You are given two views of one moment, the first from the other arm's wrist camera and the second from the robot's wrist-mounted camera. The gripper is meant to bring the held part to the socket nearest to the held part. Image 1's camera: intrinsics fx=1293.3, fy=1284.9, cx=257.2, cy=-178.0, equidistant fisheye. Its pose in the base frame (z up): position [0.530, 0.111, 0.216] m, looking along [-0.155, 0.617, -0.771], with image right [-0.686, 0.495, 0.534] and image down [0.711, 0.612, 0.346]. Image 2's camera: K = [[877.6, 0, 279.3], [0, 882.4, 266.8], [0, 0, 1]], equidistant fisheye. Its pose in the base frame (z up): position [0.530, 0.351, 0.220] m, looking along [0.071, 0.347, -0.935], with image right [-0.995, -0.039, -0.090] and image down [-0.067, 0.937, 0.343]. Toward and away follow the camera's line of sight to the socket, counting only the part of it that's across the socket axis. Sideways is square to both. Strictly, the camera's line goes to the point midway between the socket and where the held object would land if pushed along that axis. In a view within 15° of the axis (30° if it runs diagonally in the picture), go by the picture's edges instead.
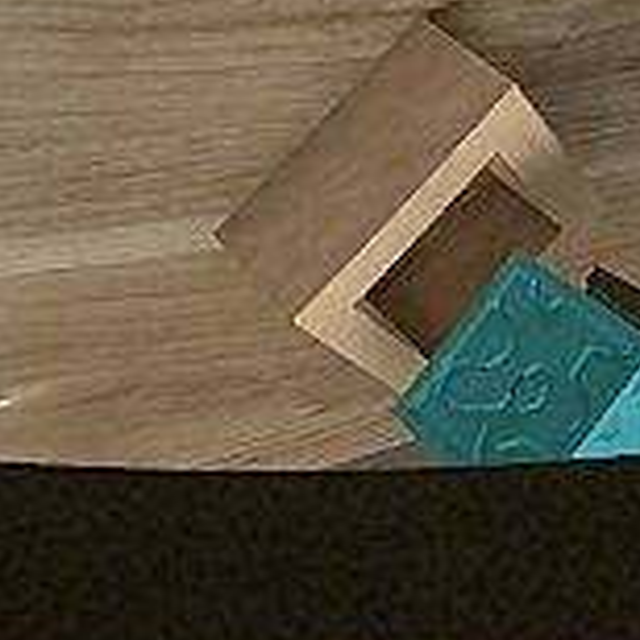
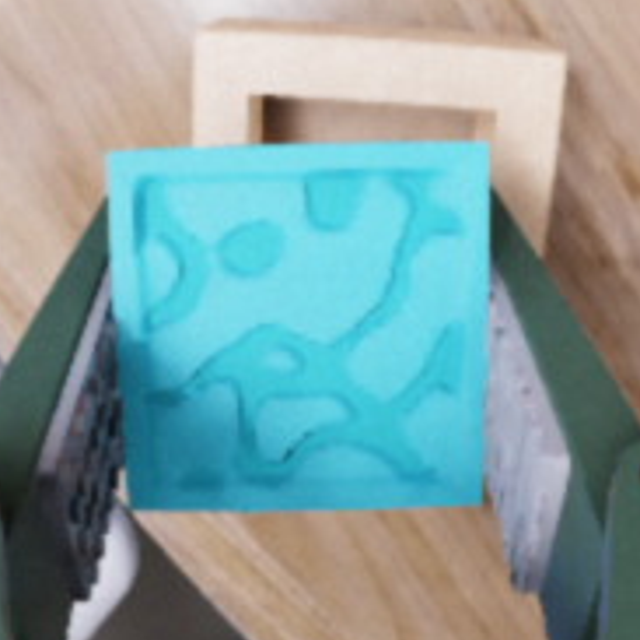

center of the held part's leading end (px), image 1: (508, 365)
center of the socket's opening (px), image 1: (465, 265)
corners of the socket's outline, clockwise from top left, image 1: (497, 150), (563, 228), (435, 366), (352, 306)
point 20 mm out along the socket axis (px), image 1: (515, 309)
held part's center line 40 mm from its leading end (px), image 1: (611, 444)
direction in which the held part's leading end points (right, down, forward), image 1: [-0.46, -0.17, 0.87]
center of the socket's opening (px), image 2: (364, 221)
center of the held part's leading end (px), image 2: (301, 277)
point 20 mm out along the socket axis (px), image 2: (365, 252)
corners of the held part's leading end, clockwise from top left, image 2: (164, 147), (431, 141), (431, 401), (175, 407)
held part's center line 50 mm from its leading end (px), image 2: (301, 336)
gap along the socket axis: 28 mm
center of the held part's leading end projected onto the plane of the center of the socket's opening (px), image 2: (309, 231)
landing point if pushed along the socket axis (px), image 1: (439, 302)
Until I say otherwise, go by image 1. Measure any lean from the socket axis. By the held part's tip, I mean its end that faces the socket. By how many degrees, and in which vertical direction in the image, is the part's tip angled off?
3° down
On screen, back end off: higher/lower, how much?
Higher, 3°
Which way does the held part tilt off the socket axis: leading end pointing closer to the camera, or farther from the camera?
farther
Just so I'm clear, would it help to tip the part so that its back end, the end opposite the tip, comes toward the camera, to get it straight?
No
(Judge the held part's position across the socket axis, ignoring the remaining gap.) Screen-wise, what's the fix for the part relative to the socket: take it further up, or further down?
Take it further up on the screen.
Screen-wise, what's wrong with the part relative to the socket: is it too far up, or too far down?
It's too far down on the screen.
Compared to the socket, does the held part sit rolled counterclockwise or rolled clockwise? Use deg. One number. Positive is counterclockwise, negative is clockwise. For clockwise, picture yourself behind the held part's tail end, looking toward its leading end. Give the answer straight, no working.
4
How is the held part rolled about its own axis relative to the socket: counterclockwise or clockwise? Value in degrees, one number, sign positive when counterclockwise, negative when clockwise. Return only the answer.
4
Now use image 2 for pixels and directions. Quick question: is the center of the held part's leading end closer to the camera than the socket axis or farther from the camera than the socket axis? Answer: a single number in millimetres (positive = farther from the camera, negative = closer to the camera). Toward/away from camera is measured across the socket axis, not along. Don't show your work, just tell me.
3
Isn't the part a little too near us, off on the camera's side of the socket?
No
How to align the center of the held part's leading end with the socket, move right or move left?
right
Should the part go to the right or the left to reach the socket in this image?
The right
